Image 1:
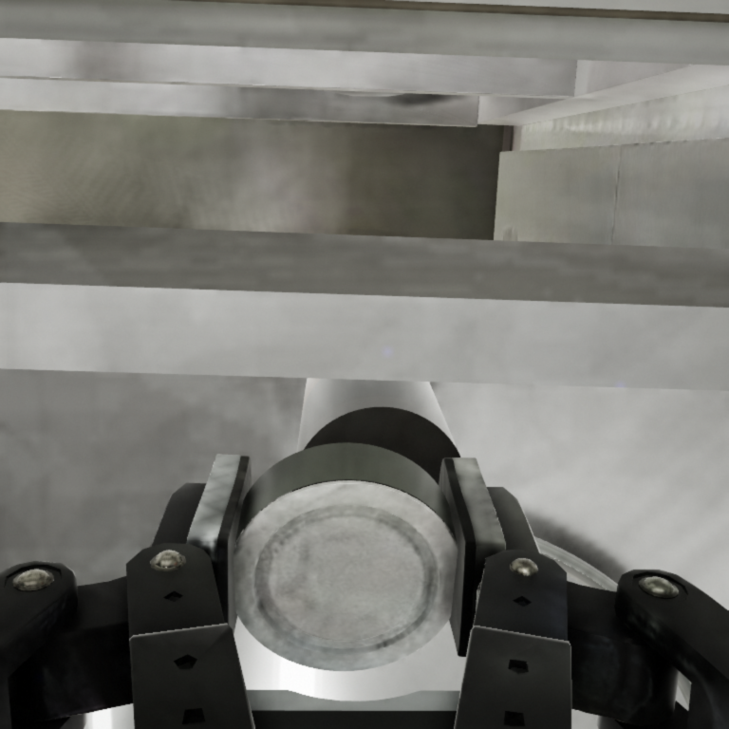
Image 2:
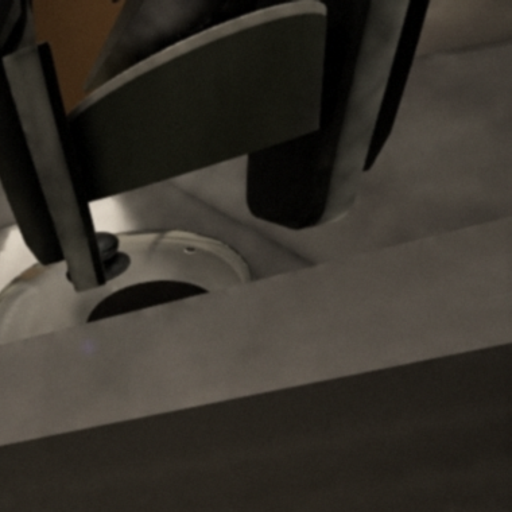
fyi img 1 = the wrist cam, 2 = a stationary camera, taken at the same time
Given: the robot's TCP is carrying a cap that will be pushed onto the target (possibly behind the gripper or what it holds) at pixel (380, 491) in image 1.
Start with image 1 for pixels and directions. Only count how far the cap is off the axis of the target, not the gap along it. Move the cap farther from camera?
Yes

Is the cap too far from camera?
No

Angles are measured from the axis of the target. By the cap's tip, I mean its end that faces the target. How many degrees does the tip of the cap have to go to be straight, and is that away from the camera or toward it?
12°, away from the camera

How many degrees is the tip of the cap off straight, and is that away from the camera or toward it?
12°, toward the camera

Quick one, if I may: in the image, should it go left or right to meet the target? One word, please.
right
